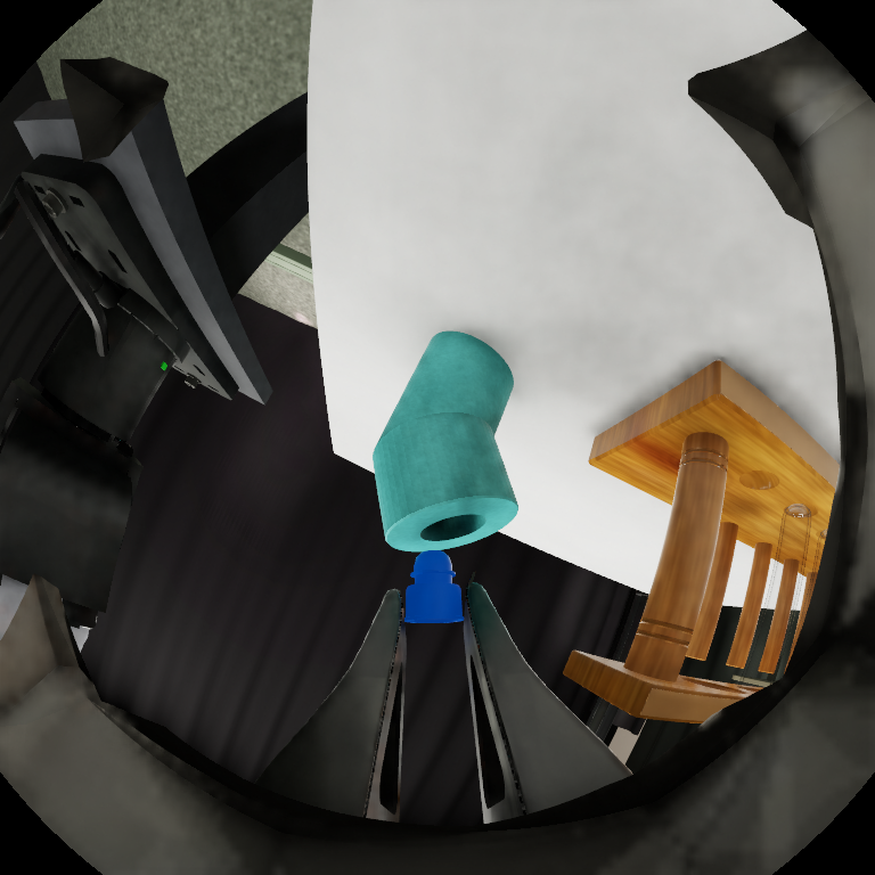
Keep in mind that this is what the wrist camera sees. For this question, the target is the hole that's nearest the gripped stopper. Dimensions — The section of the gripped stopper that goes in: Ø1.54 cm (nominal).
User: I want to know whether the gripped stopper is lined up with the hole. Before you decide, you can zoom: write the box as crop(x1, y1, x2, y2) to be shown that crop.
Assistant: crop(340, 450, 550, 660)
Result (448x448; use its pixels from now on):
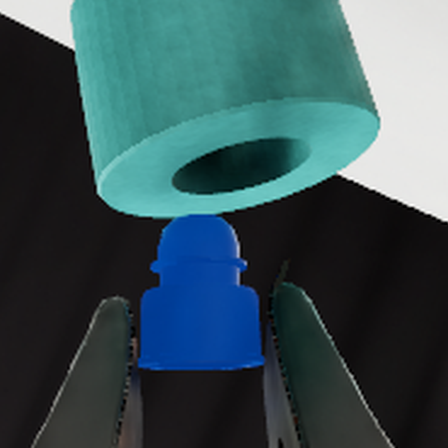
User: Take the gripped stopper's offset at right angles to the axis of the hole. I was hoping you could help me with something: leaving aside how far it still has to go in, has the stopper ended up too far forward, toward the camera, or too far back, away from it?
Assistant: back
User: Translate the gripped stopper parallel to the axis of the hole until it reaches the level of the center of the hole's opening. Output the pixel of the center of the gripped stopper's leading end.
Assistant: [190, 184]
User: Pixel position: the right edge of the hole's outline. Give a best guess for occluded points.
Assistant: [312, 150]
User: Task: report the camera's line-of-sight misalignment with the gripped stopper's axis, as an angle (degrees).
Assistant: 76
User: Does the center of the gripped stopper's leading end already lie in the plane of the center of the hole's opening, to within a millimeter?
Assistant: No
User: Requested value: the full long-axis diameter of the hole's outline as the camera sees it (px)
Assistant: 144
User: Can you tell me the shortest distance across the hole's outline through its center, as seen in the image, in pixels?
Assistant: 46
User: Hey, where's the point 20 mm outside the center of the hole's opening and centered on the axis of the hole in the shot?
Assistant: [278, 308]
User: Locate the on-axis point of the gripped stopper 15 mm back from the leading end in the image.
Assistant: [200, 328]
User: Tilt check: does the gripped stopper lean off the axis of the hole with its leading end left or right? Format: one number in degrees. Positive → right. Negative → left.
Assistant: 11
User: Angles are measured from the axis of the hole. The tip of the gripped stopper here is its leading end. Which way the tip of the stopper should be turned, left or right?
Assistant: It should be turned to the left.
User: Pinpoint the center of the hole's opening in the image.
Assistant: [242, 168]
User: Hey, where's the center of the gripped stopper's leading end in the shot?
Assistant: [198, 220]
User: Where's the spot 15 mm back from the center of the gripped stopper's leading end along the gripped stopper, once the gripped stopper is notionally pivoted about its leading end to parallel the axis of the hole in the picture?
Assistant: [222, 325]
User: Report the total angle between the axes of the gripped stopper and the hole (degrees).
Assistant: 11
